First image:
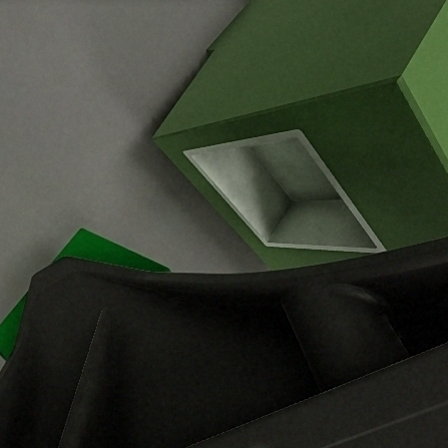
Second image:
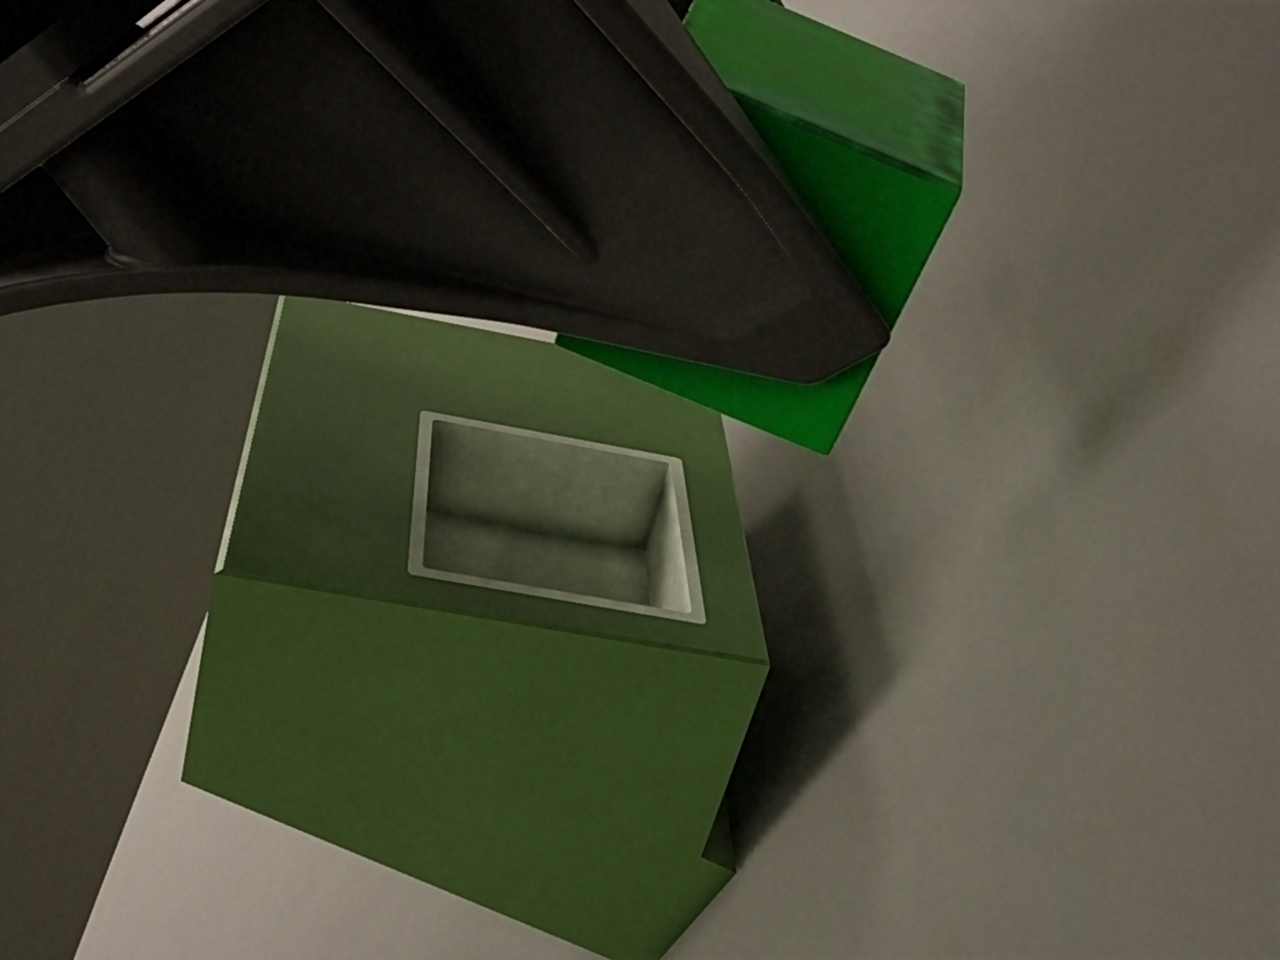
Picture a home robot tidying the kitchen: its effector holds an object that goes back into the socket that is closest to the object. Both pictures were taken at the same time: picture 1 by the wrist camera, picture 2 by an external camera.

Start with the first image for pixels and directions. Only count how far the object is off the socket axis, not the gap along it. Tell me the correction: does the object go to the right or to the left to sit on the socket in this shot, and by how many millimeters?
To the right, 14.1 millimeters
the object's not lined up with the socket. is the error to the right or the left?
to the left
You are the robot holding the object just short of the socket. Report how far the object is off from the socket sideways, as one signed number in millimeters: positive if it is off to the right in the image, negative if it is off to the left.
-14.1 mm
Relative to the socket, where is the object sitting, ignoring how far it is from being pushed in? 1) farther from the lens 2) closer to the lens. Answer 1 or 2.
1
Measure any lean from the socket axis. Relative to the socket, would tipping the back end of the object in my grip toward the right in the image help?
Yes
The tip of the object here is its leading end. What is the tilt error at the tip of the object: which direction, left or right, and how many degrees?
Right, 5°
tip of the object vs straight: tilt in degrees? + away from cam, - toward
-3°
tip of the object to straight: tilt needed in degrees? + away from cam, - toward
+3°
